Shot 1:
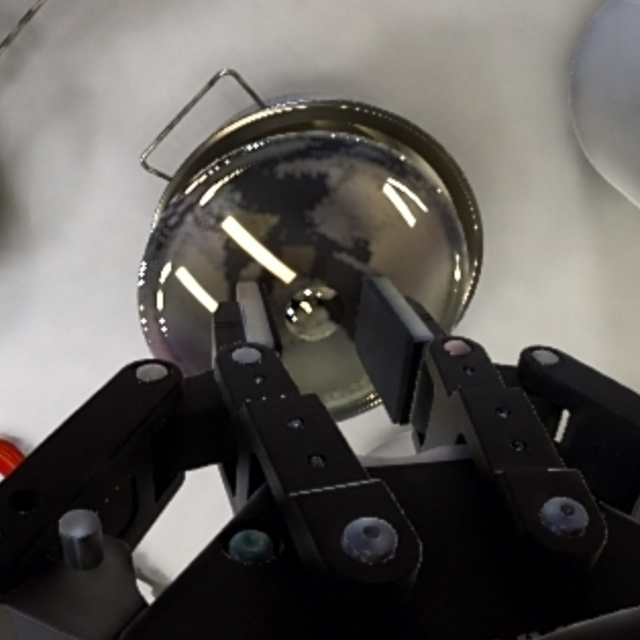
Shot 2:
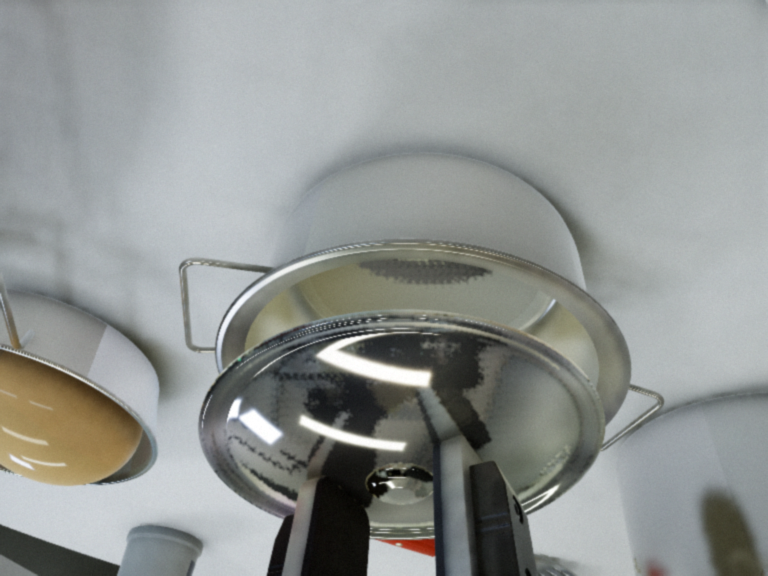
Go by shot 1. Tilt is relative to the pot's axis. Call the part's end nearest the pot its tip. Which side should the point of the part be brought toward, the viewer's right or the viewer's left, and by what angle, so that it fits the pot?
The viewer's right, 6°

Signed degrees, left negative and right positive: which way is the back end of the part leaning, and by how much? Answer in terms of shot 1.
+6°

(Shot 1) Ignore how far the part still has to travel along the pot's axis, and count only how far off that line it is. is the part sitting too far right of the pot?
no

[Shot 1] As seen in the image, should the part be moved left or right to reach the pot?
Right
